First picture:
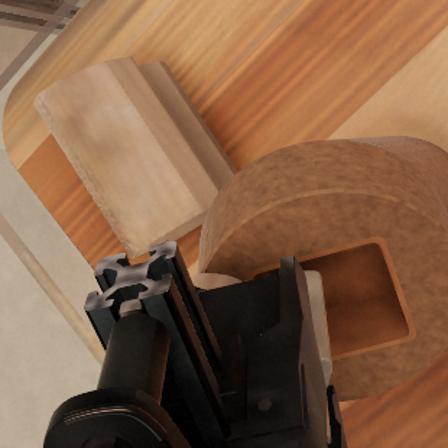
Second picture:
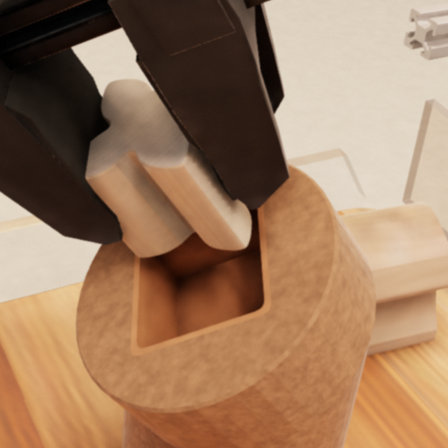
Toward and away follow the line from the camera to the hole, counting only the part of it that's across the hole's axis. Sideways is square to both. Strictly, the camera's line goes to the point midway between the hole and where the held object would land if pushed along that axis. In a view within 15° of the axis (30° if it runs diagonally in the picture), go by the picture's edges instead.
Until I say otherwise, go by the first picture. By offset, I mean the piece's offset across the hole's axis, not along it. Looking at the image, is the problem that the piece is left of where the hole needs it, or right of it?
It's left of it.
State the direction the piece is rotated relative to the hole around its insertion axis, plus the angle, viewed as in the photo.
clockwise, 17°
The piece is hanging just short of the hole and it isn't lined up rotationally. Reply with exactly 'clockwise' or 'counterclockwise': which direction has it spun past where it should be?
clockwise
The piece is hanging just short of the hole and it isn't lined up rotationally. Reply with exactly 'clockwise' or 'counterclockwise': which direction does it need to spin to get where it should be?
counterclockwise
